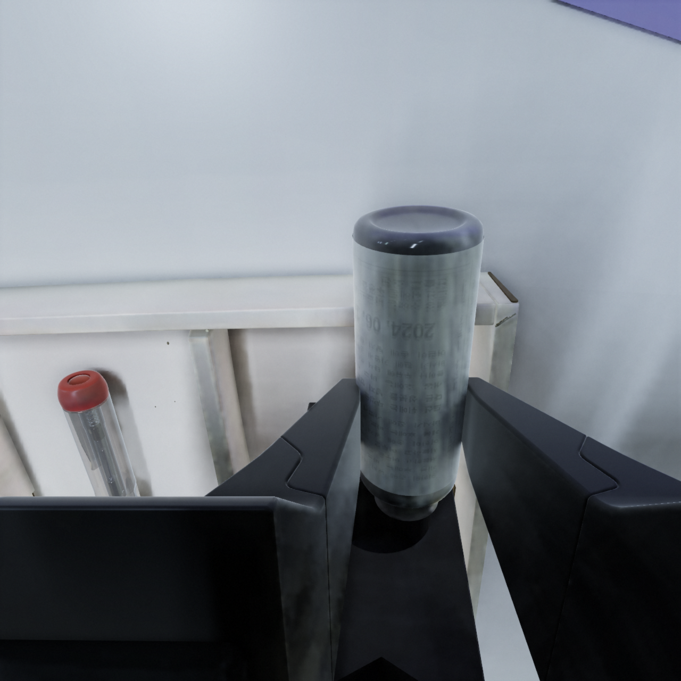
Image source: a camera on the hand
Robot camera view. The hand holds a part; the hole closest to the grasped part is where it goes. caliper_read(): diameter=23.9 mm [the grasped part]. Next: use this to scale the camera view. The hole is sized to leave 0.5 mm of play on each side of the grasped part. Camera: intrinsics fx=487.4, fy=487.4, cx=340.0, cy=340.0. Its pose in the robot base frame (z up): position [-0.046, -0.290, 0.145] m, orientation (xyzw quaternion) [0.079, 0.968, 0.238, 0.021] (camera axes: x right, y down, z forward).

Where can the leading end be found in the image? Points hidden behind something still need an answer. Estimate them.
(406, 495)
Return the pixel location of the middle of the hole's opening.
(382, 512)
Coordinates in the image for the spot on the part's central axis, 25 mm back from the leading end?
(409, 416)
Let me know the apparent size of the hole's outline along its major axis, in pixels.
97
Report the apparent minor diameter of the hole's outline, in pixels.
75
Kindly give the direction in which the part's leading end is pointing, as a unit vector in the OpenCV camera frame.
[0.04, 0.87, 0.49]
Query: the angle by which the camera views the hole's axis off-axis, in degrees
43
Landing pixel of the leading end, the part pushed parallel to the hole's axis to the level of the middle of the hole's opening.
(405, 514)
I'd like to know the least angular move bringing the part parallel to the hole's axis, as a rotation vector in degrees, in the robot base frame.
[1, 0, 1]
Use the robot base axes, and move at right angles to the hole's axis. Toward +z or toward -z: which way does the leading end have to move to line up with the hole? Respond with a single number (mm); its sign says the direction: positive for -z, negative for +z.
1
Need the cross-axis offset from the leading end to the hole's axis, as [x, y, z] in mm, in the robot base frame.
[6.0, -0.7, -1.1]
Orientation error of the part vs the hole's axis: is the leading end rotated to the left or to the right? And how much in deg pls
1° left
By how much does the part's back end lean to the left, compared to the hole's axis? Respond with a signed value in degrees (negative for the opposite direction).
-1
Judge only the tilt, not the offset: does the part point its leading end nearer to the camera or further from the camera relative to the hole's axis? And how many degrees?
1° further
